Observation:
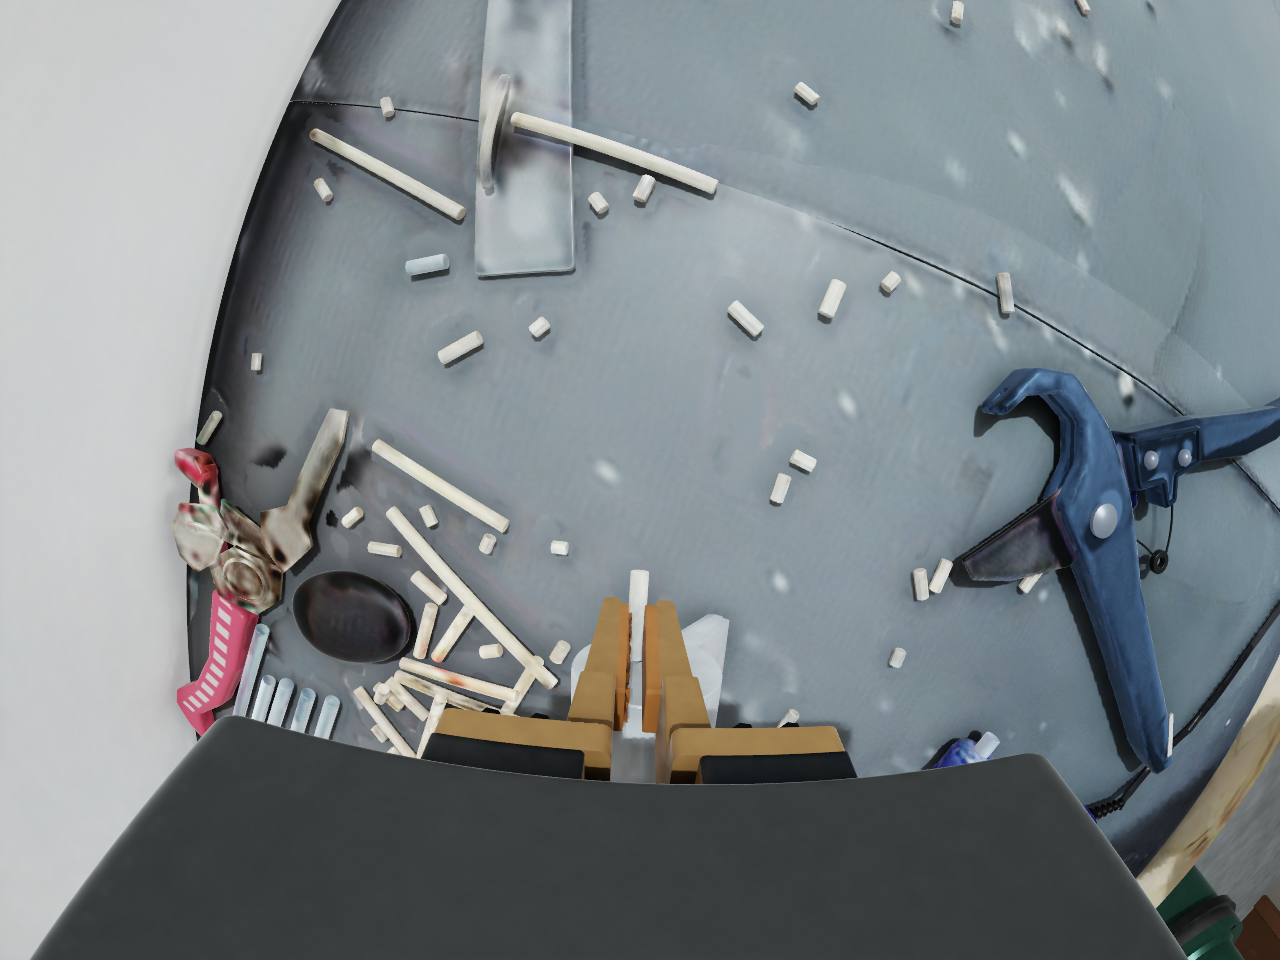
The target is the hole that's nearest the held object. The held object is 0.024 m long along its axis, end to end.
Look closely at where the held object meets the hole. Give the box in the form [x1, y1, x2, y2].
[560, 540, 710, 690]
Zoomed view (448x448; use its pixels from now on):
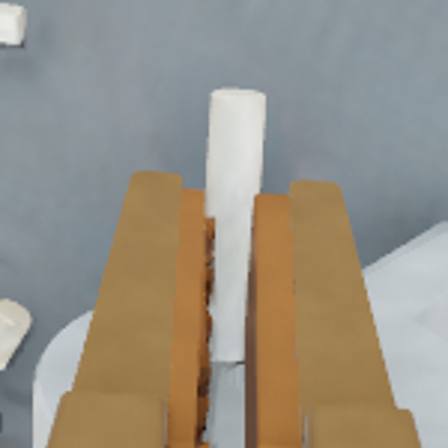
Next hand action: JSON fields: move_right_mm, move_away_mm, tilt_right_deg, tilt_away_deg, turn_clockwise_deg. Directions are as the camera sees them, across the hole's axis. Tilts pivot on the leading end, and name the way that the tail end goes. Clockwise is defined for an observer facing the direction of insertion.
{"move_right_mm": 3.5, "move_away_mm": -2.2, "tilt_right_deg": 0, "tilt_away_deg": -11, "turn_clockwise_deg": 0}
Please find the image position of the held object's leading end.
(222, 355)
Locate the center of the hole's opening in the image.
(260, 378)
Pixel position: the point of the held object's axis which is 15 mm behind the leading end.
(232, 190)
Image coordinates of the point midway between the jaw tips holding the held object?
(231, 247)
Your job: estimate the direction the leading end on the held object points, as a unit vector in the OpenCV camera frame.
[-0.06, 1.00, -0.02]
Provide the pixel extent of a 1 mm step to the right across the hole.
11.6
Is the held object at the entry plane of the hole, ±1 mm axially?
Yes
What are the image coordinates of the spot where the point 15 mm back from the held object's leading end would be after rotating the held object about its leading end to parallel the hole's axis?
(233, 199)
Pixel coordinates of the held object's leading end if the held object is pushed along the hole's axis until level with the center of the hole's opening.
(222, 363)
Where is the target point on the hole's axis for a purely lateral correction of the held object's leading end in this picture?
(261, 369)
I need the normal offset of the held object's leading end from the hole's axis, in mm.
4
